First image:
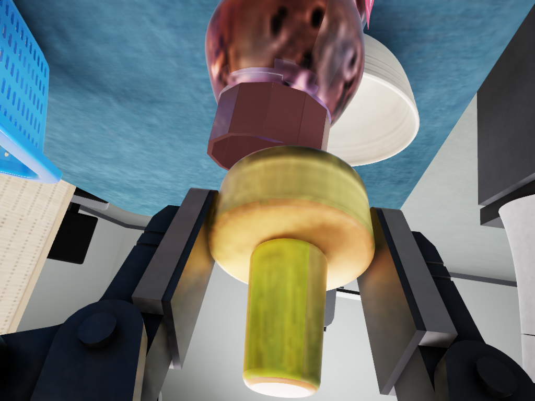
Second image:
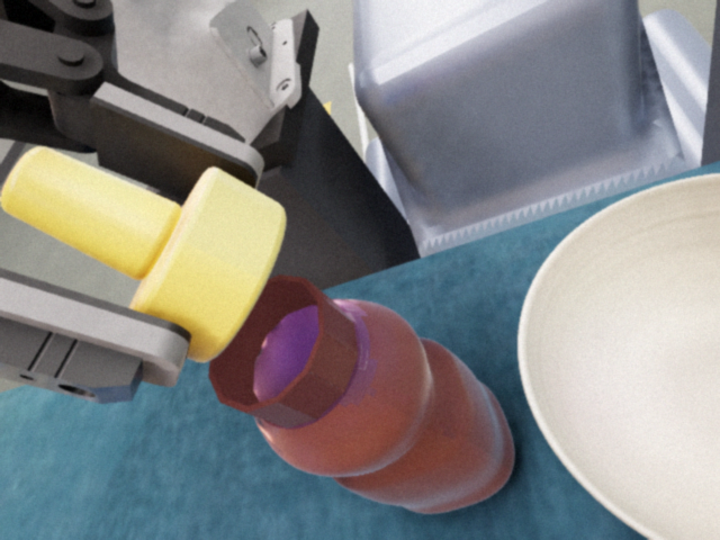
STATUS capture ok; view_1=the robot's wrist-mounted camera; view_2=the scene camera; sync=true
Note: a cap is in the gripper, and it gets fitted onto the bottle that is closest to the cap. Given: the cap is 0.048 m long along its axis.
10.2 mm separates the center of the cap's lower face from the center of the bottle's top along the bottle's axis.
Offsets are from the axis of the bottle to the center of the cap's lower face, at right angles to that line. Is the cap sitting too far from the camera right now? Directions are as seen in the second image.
Yes

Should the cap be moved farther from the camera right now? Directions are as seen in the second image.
No

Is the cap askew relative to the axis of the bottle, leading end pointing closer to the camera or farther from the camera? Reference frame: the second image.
closer
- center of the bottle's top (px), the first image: (264, 163)
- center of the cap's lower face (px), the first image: (292, 199)
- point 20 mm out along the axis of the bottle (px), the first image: (251, 227)
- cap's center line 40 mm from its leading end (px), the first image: (283, 345)
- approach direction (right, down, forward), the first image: [0.18, -0.94, 0.29]
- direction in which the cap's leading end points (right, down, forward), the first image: [0.10, -0.74, 0.67]
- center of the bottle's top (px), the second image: (263, 338)
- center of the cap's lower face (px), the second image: (243, 282)
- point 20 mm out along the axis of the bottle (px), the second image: (202, 301)
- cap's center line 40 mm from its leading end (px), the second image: (63, 196)
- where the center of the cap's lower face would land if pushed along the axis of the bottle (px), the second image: (270, 301)
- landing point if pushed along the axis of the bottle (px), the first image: (297, 167)
